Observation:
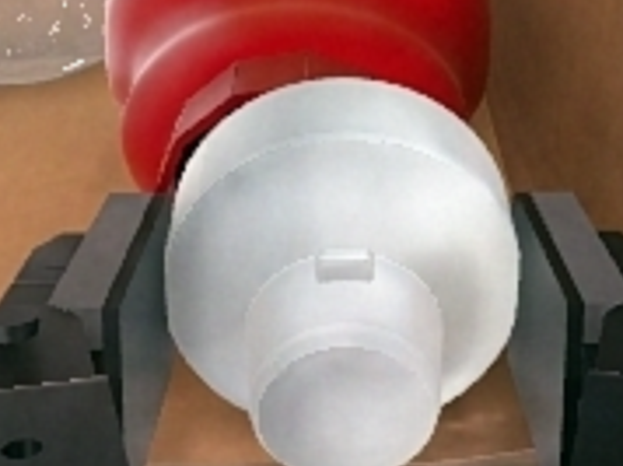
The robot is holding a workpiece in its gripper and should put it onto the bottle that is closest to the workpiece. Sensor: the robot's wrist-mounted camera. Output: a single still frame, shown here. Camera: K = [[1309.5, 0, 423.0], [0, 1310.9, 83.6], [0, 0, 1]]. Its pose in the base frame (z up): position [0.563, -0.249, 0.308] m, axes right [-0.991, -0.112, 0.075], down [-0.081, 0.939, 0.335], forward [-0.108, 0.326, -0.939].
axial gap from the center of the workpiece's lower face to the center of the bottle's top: 4.1 mm
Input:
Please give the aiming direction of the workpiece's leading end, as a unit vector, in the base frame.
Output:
[0.00, -0.12, -0.99]
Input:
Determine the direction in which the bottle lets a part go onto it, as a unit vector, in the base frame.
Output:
[0.00, 0.00, -1.00]
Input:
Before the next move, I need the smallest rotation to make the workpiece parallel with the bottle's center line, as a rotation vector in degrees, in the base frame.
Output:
[7, 0, 0]
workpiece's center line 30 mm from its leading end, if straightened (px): (347, 352)
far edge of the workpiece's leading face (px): (340, 359)
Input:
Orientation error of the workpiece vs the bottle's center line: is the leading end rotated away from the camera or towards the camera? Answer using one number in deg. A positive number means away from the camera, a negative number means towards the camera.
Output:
-7
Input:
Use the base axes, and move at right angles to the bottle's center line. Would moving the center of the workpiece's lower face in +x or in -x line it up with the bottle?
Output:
+x
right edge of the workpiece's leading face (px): (507, 224)
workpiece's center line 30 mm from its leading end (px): (344, 381)
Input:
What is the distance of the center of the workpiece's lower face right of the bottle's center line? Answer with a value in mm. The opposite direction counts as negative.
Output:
6.2
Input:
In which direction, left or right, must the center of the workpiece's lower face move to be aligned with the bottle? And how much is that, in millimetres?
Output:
left, 6.2 mm
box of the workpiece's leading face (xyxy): [174, 75, 507, 358]
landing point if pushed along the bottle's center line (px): (341, 211)
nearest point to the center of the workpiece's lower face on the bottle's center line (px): (292, 230)
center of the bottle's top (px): (293, 215)
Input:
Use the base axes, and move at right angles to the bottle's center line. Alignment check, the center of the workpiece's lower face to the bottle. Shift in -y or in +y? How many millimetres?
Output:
+y, 1.1 mm
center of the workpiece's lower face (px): (342, 225)
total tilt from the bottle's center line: 7°
